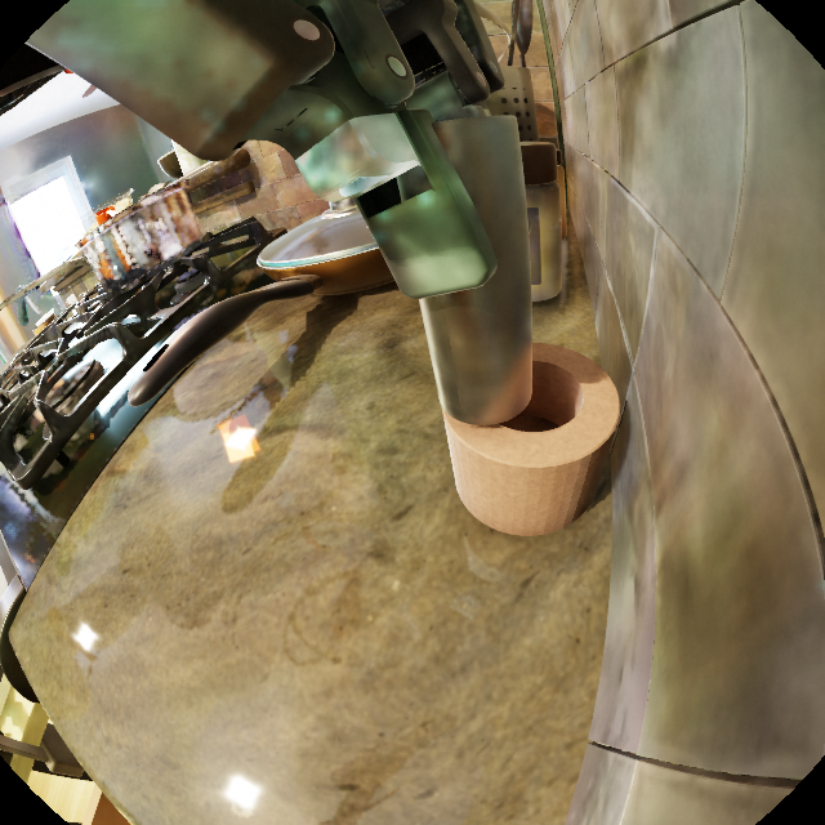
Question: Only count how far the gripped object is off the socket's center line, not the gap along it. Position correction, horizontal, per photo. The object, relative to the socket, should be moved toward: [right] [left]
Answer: Right
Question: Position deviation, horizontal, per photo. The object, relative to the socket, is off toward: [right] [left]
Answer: Left
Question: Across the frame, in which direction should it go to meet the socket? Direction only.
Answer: right
